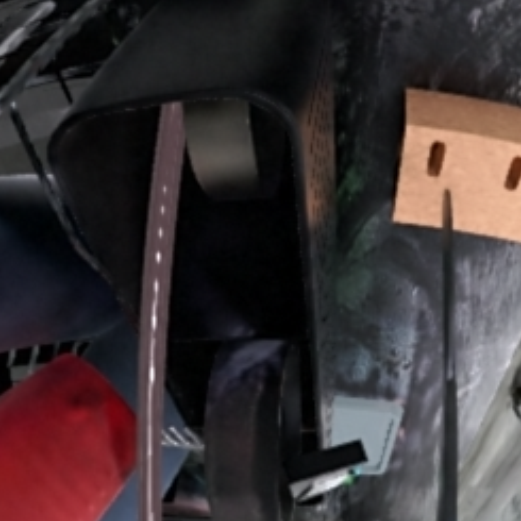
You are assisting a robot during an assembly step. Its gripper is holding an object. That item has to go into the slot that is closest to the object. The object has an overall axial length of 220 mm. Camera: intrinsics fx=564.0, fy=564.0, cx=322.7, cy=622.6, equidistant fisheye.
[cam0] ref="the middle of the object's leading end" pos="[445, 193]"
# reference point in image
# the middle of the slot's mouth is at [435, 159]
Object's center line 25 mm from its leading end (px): [447, 229]
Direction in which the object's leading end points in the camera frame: [0.09, -0.99, 0.13]
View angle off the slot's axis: 34°
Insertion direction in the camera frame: [0.09, -0.99, 0.14]
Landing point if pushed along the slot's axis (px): [443, 157]
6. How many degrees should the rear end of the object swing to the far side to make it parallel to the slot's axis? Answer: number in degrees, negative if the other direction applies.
0
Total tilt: 0°
